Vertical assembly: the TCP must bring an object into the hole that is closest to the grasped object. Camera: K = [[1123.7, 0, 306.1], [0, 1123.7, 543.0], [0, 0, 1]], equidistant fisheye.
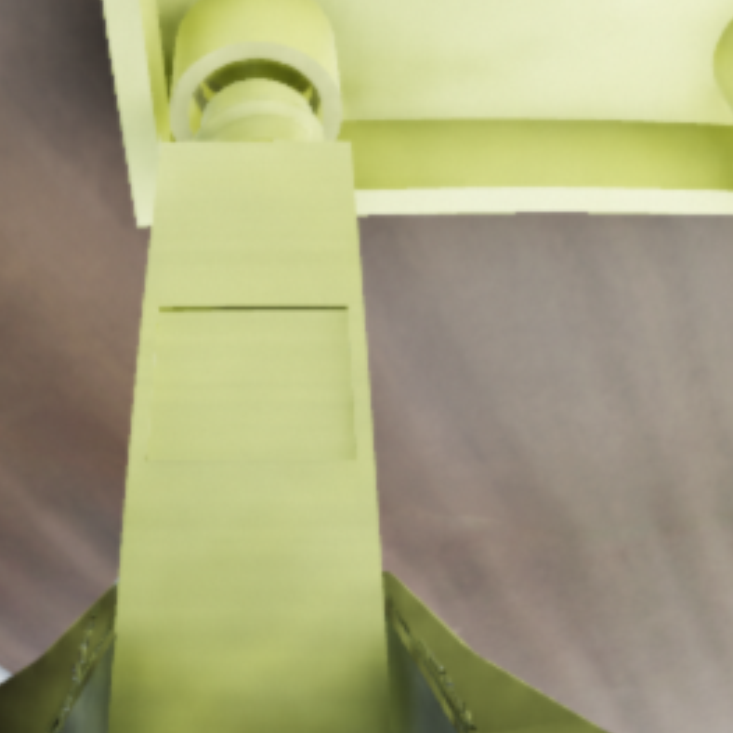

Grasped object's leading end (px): [257, 122]
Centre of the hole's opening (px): [255, 115]
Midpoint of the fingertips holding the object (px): [252, 564]
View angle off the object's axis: 36 deg
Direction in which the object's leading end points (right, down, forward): [-0.02, -0.85, 0.53]
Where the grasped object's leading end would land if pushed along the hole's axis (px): [257, 113]
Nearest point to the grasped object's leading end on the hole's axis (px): [255, 124]

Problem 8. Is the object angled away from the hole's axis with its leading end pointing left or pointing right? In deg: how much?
Right, 1 deg

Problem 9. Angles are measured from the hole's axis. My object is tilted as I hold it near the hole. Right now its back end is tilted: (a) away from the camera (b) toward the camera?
a

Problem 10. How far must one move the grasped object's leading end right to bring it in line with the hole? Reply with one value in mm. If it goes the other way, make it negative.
-0.3
